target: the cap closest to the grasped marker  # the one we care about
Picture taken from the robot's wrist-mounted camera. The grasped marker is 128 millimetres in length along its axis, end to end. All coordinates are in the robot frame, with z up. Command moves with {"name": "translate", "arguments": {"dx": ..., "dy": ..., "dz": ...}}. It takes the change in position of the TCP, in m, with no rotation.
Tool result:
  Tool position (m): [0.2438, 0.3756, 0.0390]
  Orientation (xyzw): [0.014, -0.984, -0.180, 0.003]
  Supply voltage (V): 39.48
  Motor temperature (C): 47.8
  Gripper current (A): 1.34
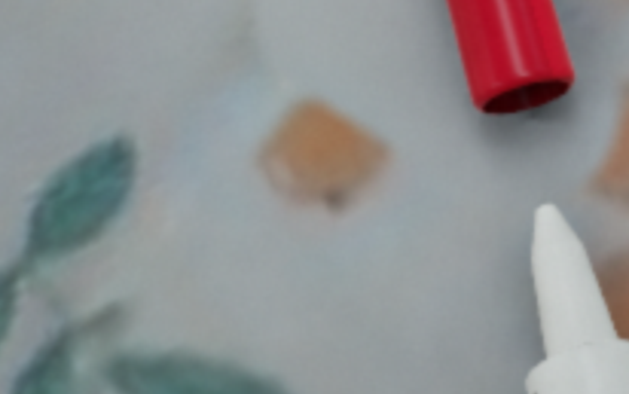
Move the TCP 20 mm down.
{"name": "translate", "arguments": {"dx": 0.0000, "dy": 0.0000, "dz": -0.0200}}

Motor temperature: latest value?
47.8 C
